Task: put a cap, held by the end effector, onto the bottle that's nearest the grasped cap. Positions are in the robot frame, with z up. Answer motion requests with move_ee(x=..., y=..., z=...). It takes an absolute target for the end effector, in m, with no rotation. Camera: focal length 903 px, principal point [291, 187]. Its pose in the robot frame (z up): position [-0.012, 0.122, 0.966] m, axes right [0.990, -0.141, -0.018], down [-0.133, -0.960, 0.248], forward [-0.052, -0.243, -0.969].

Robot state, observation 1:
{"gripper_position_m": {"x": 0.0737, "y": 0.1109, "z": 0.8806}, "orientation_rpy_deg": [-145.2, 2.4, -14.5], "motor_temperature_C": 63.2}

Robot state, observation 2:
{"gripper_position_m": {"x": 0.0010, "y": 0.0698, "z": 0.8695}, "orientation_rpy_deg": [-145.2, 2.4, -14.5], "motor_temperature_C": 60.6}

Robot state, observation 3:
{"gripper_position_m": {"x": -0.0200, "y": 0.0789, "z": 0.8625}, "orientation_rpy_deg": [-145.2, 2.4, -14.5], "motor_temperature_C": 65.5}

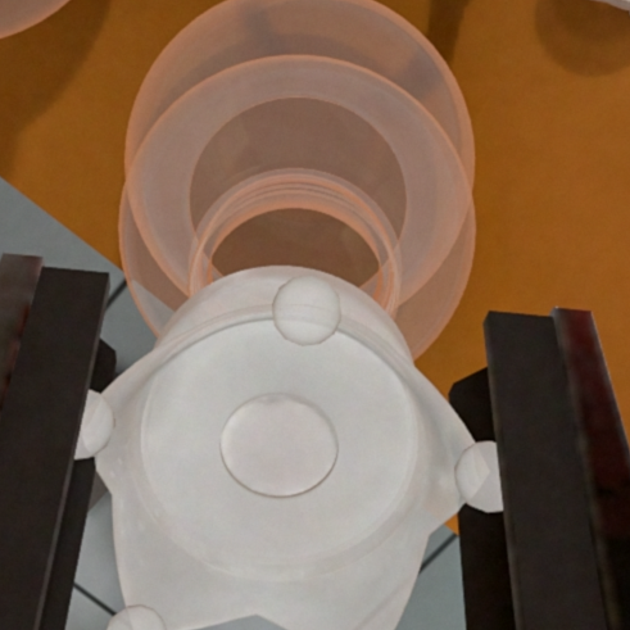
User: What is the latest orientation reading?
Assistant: [-145.2, 2.4, -14.5]

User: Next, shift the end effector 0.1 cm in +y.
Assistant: move_ee(x=-0.0200, y=0.0799, z=0.8625)

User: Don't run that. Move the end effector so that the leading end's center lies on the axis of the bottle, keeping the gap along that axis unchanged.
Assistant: move_ee(x=-0.0185, y=0.0814, z=0.8625)

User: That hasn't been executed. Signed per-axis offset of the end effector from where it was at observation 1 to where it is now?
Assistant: {"x": -0.0937, "y": -0.0320, "z": -0.0181}
